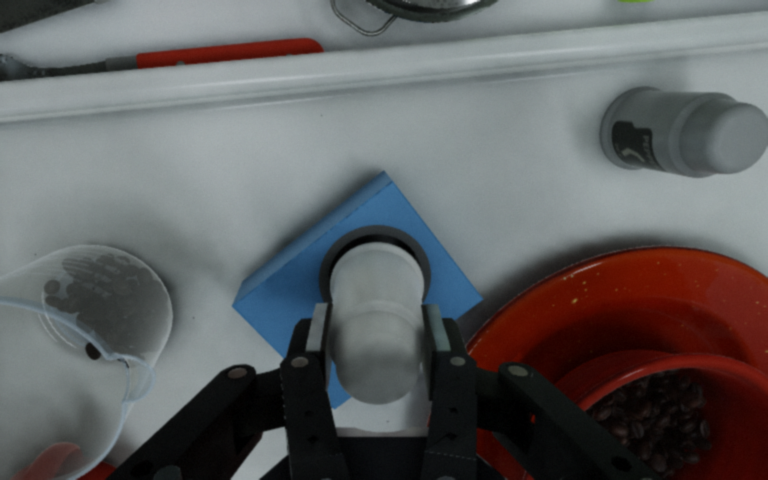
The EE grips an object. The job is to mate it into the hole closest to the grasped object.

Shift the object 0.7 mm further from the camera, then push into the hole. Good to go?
Not yet. That move goes the wrong way. Swing the object's tail end 7° to the right and 2° nearer to the camera, pivoting on its leading end. Move the object 0.7 mm nearer to the camera. Then push it straight in.
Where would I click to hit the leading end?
[377, 284]
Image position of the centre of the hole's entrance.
[375, 279]
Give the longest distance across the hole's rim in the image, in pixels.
94 px
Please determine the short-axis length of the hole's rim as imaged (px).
87 px
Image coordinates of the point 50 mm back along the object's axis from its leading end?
[377, 341]
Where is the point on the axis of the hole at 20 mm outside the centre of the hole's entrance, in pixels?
[380, 295]
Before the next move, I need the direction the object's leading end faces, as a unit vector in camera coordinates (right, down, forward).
[-0.02, -0.35, 0.94]
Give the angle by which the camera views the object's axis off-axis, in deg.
26°
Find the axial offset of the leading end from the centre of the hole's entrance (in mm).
5.3 mm
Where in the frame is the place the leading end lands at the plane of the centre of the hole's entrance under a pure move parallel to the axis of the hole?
[375, 280]
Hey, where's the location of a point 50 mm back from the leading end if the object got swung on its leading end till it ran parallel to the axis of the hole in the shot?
[390, 333]
